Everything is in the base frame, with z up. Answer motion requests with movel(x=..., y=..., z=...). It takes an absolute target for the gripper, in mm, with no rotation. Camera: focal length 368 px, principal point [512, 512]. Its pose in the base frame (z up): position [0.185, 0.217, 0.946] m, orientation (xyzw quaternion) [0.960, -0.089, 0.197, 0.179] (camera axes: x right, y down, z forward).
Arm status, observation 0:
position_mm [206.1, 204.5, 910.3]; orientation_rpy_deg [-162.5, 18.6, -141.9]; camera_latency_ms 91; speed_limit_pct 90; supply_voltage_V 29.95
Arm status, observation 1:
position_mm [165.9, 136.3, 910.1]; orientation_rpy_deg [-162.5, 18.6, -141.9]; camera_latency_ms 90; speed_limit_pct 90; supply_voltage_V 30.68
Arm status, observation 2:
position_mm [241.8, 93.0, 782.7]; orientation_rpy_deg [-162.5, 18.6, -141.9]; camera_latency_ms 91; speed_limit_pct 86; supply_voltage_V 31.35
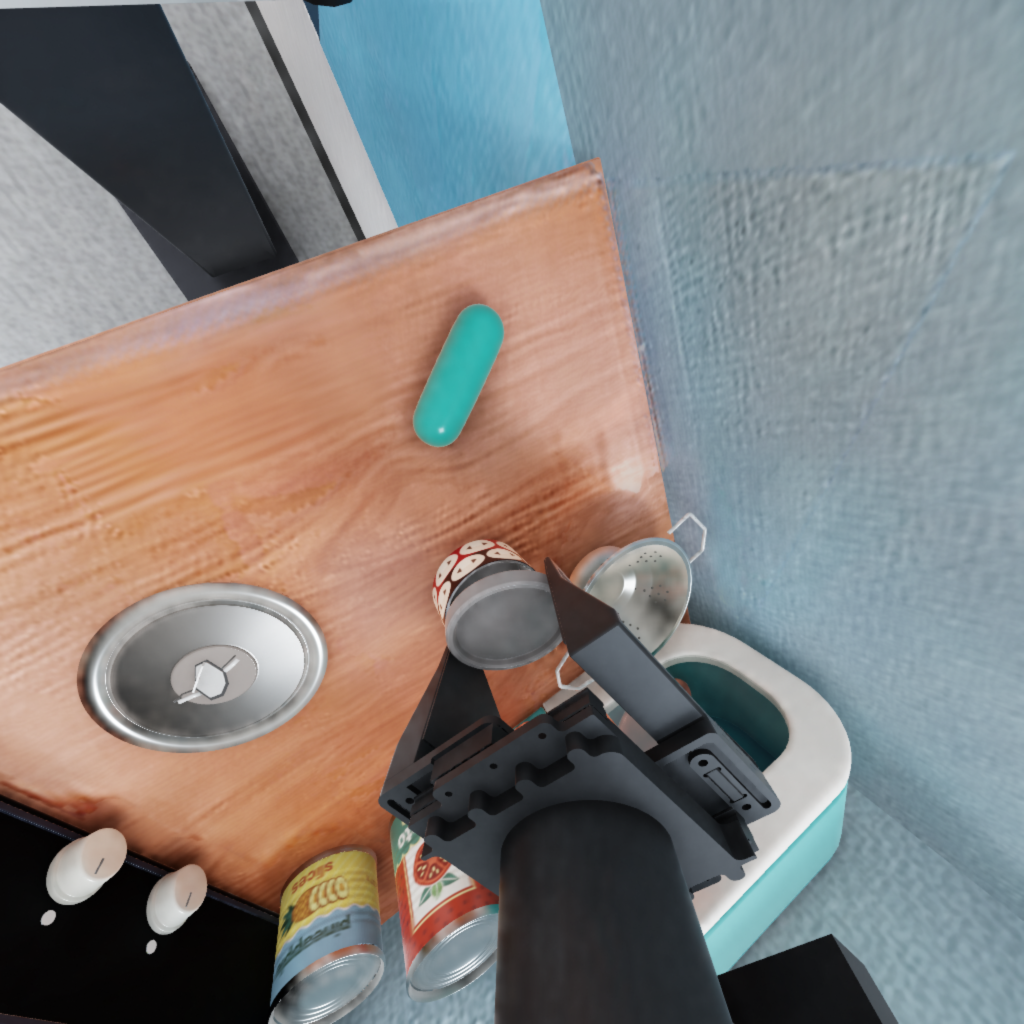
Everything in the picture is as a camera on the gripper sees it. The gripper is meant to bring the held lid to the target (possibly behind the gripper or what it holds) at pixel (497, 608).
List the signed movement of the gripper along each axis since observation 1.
[75.9, -43.3, -127.4]
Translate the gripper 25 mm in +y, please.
movel(x=241.8, y=118.0, z=782.7)
